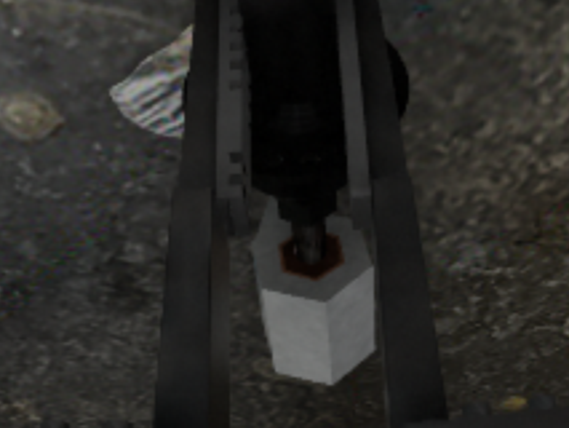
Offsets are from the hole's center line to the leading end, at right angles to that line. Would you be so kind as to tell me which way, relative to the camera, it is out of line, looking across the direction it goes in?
Toward the camera
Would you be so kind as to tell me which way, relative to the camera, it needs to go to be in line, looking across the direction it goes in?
Away from the camera
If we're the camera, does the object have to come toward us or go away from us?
away from us
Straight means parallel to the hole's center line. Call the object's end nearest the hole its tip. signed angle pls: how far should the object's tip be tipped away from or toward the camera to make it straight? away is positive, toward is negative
-6°
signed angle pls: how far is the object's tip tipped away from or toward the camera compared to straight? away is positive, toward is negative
+6°
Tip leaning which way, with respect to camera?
Away from the camera.
